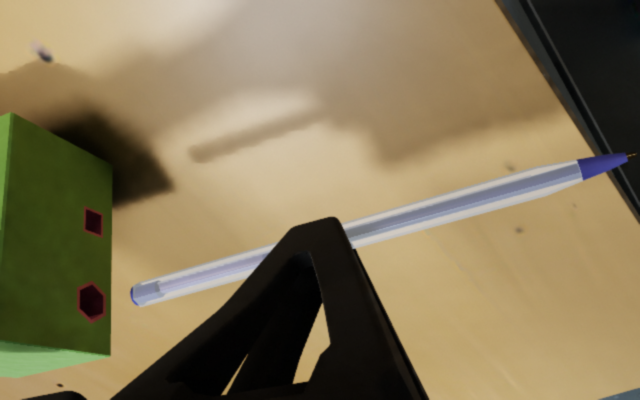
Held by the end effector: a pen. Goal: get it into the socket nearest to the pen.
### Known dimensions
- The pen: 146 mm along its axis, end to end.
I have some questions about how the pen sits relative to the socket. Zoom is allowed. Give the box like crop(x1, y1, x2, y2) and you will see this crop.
crop(20, 210, 210, 400)
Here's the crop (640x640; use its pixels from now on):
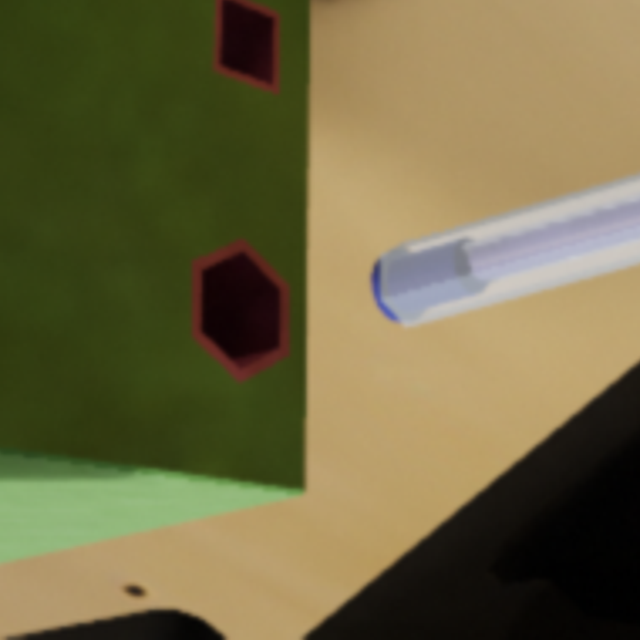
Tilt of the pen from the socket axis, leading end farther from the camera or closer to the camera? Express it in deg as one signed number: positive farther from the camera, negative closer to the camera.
0.1
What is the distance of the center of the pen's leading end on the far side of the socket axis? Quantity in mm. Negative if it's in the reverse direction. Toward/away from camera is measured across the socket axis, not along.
1.8
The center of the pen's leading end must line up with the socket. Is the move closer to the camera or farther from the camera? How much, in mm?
Closer, 1.8 mm
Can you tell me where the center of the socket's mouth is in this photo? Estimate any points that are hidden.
[241, 309]
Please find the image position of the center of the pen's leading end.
[392, 292]
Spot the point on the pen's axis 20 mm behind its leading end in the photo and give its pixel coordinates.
[572, 241]
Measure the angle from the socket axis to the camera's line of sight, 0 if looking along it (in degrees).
49.1 deg
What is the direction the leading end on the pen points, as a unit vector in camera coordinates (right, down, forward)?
[-0.90, 0.28, 0.33]
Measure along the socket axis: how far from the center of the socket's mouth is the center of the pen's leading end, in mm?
15.7 mm
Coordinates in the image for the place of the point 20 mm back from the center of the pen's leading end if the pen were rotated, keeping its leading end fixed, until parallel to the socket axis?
[573, 245]
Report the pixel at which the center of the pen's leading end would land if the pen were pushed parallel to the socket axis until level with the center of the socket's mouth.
[259, 327]
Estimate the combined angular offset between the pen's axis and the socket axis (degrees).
1.0 deg
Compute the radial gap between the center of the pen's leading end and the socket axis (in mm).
2.7 mm
